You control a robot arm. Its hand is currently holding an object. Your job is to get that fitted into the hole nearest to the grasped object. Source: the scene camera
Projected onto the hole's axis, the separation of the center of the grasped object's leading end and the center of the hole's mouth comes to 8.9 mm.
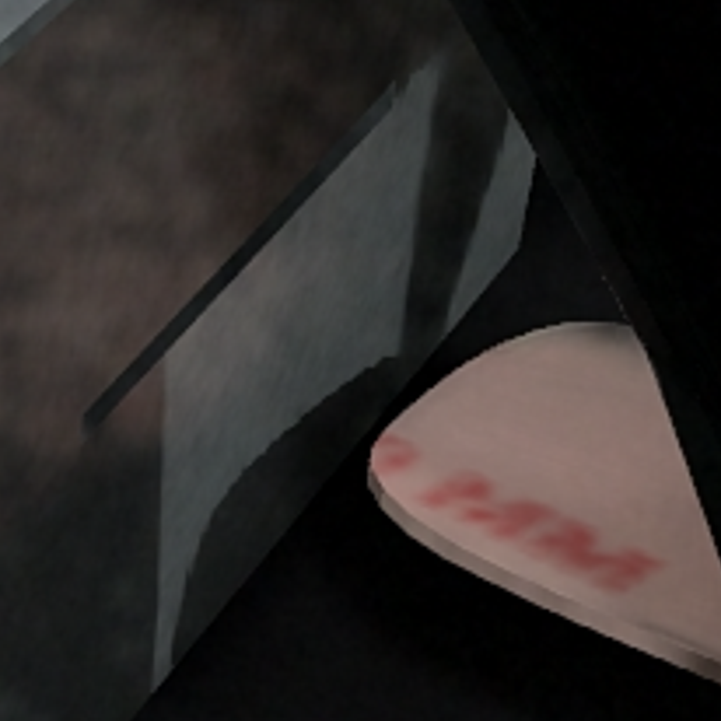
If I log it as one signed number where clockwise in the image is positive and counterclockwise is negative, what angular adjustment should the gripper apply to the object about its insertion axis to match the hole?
-12°
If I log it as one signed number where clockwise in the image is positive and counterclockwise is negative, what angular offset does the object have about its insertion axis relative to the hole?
12°
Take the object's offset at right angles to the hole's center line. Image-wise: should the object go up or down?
Up
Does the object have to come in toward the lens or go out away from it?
in
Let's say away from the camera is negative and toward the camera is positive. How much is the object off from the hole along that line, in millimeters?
-22.6 mm
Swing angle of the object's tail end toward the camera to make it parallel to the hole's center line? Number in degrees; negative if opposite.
-4
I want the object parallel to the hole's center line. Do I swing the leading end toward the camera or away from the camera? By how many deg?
toward, 4 degrees
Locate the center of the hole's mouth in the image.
(248, 250)
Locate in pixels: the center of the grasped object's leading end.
(432, 394)
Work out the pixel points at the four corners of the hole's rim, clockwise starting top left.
(395, 80), (391, 109), (80, 444), (82, 415)
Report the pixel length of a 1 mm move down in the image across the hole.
15.5
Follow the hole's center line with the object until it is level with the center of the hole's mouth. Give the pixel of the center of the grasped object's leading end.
(318, 352)
